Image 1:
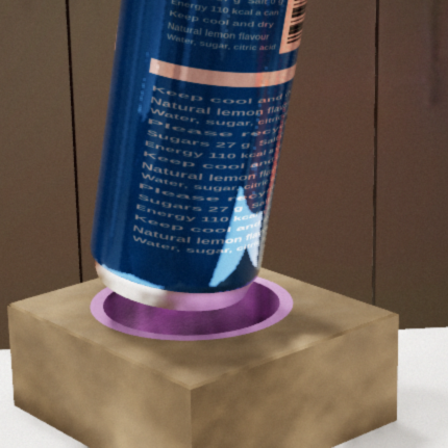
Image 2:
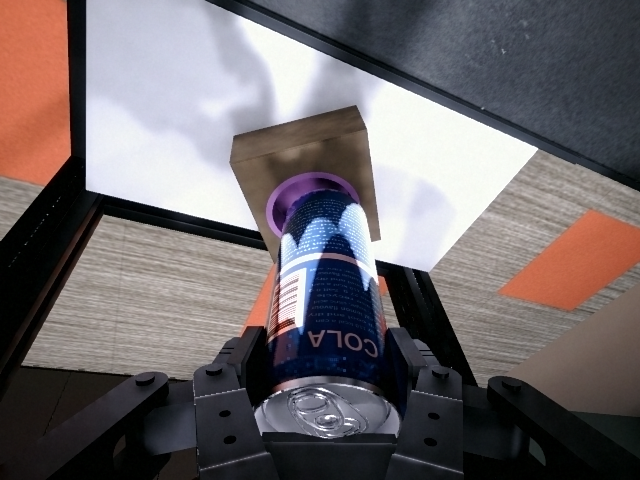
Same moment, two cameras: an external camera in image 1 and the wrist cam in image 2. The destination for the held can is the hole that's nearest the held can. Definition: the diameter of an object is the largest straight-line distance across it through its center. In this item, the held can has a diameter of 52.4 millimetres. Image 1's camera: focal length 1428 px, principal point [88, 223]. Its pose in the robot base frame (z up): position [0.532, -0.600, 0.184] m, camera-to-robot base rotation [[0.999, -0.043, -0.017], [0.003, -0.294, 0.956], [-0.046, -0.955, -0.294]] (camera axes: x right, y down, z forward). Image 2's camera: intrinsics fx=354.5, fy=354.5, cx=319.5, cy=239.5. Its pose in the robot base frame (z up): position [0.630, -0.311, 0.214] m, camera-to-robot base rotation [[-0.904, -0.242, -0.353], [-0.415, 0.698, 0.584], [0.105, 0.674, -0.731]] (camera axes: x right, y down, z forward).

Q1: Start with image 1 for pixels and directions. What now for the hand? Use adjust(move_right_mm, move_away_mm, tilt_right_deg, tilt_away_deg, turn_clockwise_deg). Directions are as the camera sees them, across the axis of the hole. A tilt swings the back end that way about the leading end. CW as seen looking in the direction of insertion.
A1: adjust(5.9, 3.5, -9, 4, 0)
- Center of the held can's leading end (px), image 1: [171, 279]
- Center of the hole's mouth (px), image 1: [191, 302]
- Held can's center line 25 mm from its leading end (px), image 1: [182, 204]
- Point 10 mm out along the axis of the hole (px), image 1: [190, 272]
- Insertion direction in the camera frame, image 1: [0.05, 0.95, 0.29]
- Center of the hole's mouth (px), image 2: [313, 212]
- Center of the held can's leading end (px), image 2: [325, 220]
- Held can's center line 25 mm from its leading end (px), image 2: [325, 242]
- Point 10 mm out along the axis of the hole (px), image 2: [315, 222]
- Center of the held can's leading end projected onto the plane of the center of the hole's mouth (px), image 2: [323, 211]
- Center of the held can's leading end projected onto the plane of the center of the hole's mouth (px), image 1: [172, 307]
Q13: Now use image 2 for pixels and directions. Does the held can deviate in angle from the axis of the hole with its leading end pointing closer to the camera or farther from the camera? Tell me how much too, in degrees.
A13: 8.7° farther
